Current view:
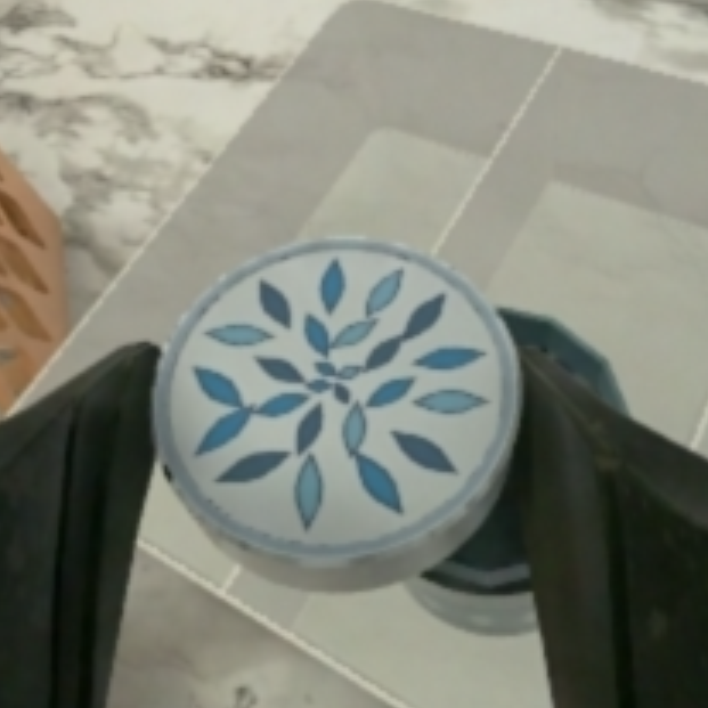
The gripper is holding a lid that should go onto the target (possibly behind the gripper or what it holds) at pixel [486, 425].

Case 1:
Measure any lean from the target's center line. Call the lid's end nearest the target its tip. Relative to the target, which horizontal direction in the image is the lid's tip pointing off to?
Left
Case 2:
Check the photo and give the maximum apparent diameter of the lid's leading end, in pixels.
342
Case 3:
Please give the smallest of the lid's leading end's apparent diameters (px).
307
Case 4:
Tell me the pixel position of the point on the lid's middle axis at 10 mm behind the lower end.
[337, 394]
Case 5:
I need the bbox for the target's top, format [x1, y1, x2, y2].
[347, 306, 631, 569]
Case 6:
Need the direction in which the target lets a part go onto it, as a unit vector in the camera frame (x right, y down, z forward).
[0.15, 0.49, 0.86]
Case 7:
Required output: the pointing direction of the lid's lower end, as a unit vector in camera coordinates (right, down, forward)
[0.05, 0.54, 0.84]
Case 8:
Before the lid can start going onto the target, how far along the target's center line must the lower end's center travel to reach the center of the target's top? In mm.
14.3 mm
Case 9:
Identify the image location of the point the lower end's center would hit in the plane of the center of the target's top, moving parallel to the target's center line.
[355, 447]
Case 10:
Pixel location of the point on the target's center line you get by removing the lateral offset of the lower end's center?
[483, 396]
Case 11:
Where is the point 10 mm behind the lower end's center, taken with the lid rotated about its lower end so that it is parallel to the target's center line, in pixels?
[331, 397]
